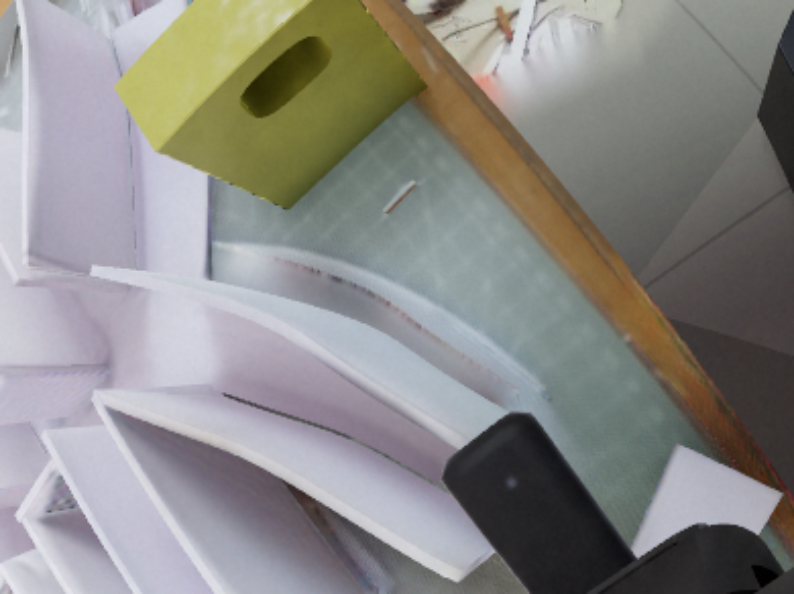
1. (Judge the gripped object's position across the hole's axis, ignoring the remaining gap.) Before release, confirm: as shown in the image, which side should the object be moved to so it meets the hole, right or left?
Right

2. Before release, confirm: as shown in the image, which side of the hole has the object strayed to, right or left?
Left

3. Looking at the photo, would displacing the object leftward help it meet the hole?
No

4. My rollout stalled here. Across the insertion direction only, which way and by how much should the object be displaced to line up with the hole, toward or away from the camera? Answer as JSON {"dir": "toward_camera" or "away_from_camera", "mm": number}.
{"dir": "away_from_camera", "mm": 2}

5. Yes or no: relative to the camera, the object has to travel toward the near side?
No

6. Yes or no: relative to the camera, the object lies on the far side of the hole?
No

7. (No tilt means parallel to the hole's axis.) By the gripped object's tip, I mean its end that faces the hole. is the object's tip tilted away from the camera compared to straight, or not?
no
